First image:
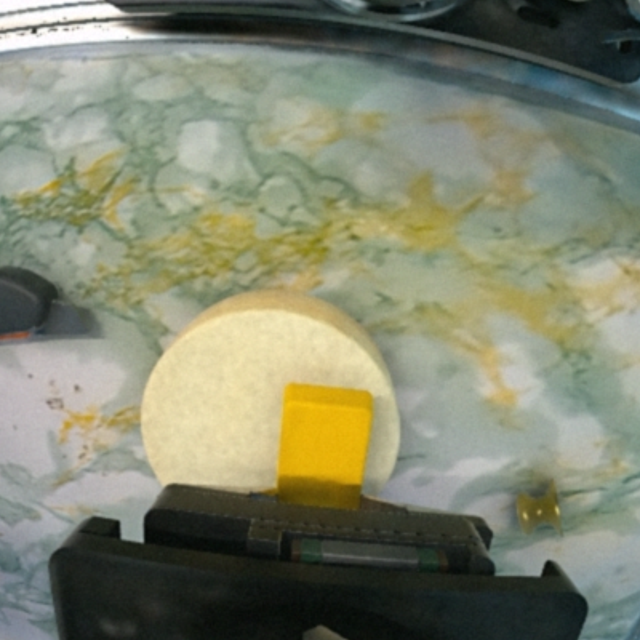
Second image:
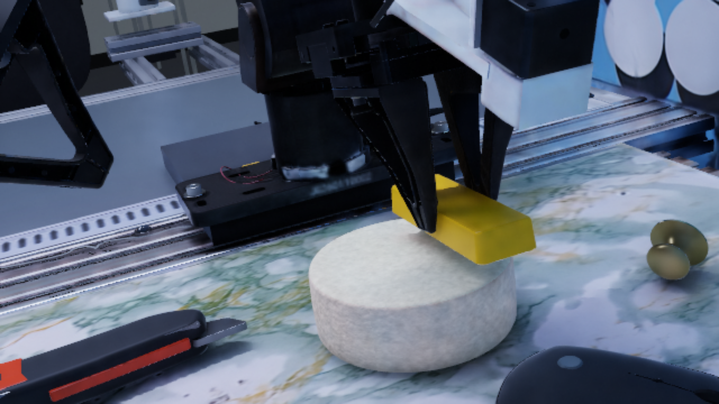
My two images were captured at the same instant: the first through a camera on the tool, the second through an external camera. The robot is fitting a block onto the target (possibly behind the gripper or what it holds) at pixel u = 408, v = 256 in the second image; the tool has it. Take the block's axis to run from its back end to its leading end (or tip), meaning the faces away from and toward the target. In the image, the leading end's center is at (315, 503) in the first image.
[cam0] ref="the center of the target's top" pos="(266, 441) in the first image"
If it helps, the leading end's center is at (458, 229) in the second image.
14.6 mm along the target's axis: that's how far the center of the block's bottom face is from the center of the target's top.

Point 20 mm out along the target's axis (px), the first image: (260, 468)
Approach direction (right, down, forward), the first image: [-0.02, -0.40, 0.92]
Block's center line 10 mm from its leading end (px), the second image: (456, 209)
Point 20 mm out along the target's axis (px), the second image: (404, 219)
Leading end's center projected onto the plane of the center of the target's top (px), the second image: (460, 256)
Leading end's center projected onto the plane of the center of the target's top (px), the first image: (316, 482)
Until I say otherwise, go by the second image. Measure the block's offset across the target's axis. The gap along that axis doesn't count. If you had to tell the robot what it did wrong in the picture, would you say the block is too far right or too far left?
I'd say it's too far right.
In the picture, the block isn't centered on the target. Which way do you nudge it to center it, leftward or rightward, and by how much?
Leftward, 25.3 mm
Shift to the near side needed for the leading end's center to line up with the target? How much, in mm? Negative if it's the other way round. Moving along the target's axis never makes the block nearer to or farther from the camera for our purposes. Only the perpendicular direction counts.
-6.2
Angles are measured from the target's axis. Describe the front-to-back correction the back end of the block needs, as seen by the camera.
Leaning toward the camera
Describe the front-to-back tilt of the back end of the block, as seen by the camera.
Leaning away from the camera
